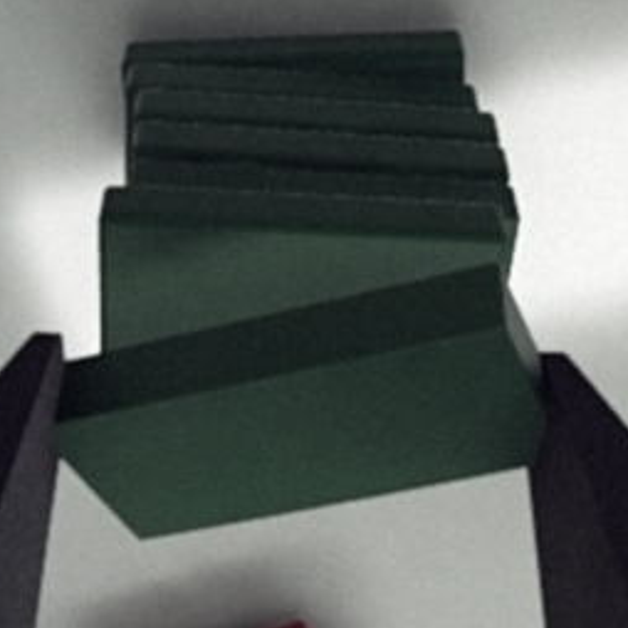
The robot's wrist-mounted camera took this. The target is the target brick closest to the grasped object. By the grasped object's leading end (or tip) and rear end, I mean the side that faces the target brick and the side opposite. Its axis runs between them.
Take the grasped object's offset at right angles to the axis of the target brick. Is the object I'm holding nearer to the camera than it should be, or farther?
It's nearer than it should be.
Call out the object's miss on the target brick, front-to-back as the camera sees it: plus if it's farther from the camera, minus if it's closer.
-9.2 mm
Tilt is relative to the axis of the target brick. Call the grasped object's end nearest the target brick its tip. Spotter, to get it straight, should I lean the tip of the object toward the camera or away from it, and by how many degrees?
Away from the camera, 16°
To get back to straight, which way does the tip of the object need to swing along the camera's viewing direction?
Away from the camera
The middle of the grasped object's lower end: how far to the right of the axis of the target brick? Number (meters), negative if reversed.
0.0005
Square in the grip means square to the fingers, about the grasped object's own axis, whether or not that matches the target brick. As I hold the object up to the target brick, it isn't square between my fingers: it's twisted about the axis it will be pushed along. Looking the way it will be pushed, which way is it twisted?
Counterclockwise
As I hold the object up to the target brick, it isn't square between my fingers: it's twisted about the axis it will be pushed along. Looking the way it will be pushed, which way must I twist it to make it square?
Clockwise
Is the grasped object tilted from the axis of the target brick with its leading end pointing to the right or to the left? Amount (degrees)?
1° right
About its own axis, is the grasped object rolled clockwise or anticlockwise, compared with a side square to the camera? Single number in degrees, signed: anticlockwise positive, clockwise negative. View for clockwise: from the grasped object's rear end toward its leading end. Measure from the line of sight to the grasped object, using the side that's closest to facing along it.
21
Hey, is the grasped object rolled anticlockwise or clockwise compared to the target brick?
Anticlockwise
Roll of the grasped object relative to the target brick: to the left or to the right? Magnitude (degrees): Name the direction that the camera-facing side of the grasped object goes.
25° left
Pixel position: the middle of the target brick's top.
(297, 311)
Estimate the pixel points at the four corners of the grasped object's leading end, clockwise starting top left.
(38, 363), (499, 257), (560, 397), (143, 481)
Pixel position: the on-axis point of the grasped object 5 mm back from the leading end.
(302, 428)
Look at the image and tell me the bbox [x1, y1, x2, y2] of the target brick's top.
[93, 214, 512, 400]
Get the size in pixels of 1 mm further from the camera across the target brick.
7.7
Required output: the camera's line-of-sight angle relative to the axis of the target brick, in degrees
36
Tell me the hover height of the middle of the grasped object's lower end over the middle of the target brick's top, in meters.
0.0230
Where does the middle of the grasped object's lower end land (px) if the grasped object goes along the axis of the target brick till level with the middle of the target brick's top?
(302, 238)
